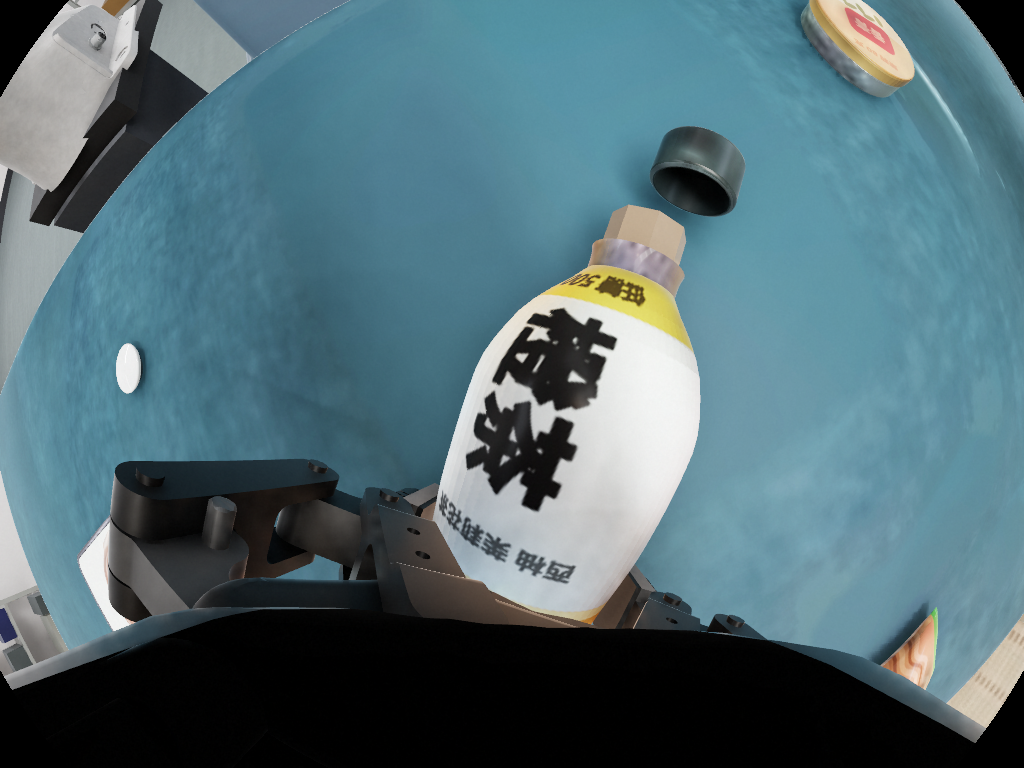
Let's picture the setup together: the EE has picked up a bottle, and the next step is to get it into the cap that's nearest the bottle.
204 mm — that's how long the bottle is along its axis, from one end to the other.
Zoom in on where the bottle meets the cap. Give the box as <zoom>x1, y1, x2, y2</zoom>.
<zoom>410, 60, 890, 540</zoom>
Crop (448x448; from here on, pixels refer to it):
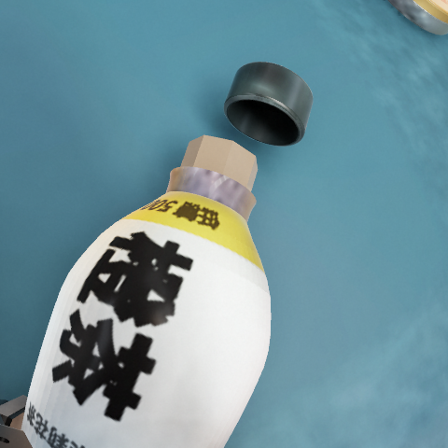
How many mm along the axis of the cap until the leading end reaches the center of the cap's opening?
17.4 mm
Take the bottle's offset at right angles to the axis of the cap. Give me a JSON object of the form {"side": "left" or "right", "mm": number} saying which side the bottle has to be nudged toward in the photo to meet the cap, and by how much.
{"side": "right", "mm": 8.7}
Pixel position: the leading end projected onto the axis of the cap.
[248, 164]
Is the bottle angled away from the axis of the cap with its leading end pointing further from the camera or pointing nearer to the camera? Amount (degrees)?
0°
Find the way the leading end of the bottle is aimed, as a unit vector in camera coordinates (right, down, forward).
[0.36, -0.93, -0.05]
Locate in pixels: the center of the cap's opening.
[262, 123]
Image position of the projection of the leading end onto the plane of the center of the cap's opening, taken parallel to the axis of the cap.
[239, 114]
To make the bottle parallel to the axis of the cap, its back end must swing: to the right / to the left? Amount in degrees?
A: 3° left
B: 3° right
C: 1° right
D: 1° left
A
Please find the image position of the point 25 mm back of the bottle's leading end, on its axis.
[201, 222]
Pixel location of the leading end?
[224, 155]
